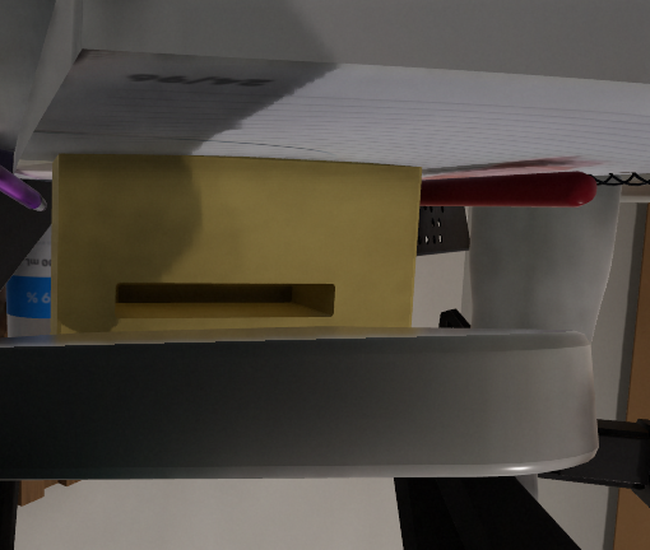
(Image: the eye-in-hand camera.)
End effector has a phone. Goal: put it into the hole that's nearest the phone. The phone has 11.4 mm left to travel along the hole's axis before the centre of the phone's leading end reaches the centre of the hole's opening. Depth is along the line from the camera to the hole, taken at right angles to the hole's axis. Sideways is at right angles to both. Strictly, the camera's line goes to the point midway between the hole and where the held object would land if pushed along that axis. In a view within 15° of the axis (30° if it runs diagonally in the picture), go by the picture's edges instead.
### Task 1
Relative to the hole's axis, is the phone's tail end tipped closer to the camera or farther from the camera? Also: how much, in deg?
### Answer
closer, 20°
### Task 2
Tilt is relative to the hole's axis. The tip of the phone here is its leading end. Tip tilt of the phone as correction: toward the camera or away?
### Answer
As correction, the tip should be tilted 20° toward the camera.
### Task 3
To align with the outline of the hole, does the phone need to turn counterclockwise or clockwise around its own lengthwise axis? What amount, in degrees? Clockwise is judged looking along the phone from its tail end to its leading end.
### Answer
clockwise, 3°
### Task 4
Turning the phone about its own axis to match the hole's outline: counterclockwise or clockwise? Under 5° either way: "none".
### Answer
none
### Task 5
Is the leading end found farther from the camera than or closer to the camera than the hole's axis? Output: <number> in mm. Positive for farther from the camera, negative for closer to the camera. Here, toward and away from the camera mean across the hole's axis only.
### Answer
-3.7
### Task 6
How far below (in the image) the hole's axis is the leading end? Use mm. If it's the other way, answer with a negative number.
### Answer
17.3
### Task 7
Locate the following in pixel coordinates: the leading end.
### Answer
(204, 346)
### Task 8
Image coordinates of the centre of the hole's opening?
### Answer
(229, 300)
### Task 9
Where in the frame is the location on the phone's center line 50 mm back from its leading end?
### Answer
(200, 353)
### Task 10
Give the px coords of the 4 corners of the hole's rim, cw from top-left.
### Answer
(115, 282), (335, 283), (333, 316), (114, 318)
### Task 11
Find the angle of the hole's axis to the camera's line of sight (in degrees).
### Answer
20°
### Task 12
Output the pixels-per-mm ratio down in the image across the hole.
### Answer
2.9
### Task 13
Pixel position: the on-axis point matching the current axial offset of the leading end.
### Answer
(240, 305)
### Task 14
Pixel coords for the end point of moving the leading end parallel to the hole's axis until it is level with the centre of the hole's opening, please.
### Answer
(194, 339)
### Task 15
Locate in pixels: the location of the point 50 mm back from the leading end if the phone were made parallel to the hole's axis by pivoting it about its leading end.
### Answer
(261, 390)
